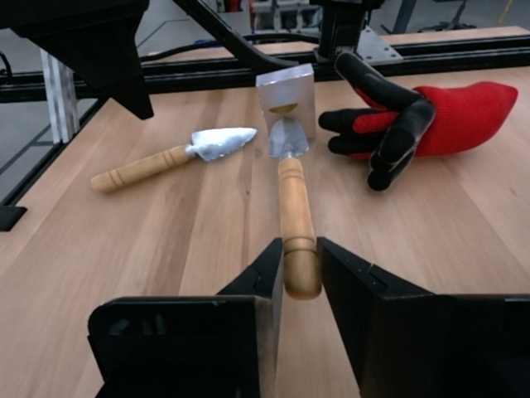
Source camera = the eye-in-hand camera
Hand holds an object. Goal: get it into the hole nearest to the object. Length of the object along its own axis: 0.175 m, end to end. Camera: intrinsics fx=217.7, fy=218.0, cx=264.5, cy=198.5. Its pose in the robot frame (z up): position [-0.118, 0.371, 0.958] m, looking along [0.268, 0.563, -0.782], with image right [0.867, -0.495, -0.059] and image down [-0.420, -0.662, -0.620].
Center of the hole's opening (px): (283, 109)
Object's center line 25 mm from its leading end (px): (285, 129)
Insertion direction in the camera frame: [0.00, -0.78, 0.62]
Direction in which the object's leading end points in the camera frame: [0.01, -0.72, 0.69]
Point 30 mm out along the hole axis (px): (285, 127)
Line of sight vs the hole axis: 30 degrees
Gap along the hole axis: 1.4 mm
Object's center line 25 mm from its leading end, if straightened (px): (285, 131)
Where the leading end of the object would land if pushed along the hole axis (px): (284, 115)
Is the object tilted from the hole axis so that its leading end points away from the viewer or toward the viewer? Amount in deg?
6 degrees away
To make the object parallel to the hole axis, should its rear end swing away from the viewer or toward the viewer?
Away
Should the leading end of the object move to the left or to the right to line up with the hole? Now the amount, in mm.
0.2 mm left
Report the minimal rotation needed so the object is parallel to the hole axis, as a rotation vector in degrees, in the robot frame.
[5, -3, 0]
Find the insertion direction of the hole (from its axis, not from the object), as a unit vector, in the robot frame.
[0.50, 0.87, 0.00]
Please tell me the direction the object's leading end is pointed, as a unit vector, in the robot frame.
[0.50, 0.86, -0.10]
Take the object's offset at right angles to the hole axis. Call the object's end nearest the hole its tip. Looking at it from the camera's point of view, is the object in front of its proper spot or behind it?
behind
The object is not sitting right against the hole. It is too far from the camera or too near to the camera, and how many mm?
Too far from the camera, by 6.4 mm.
